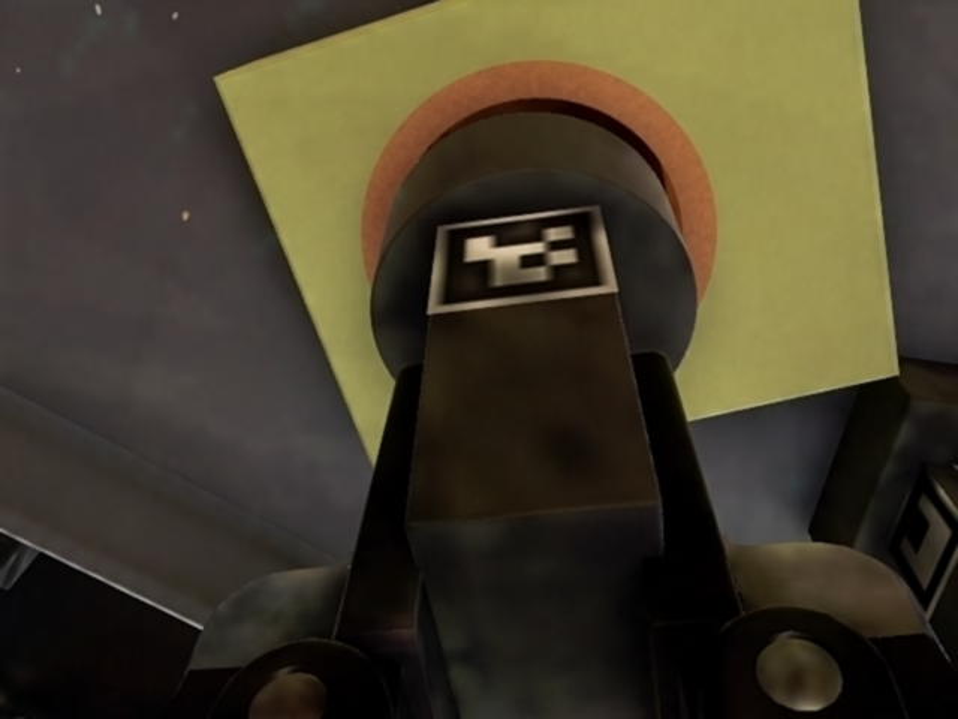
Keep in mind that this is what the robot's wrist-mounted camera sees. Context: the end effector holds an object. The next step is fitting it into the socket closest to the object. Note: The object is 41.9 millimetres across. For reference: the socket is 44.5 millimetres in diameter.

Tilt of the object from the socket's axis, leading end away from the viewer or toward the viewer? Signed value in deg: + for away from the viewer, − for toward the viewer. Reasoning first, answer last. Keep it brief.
If it were straight, the object would be seen about 18° from end-on
It's seen about 29° from end-on
Its back end leans 29 - 18 = 11° away from the viewer, so its leading end points toward the viewer
Answer: -11
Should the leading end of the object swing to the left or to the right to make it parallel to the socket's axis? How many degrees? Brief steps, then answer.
Leading end at (528, 251)
50 mm back along its center line: (543, 496)
If it were straight, that would be at (520, 421)
The difference has a component of 25.6 px to the right
At about 10.42 px/mm, that's 25.6 / 10.42 = 2.5 mm
Its back end leans asin(2.5 / 50) = 3° that way, so its leading end points to the left
Answer: 3° right
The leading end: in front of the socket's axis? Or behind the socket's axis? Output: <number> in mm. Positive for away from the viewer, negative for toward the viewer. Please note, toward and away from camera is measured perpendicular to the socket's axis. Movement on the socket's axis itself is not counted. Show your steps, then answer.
Leading end at (528, 251), socket at (536, 247)
Gap along the axis ≈ 7.2 mm
Pushed straight in, it lands at (529, 236)
Its miss has a component of 10.2 px toward the viewer
Scale that way ≈ 6.25 px/mm
Offset = 10.2 / 6.25 = 1.6 mm
Answer: -1.6
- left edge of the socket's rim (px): (393, 242)
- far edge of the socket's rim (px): (531, 376)
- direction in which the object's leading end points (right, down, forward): [0.02, -0.59, 0.81]
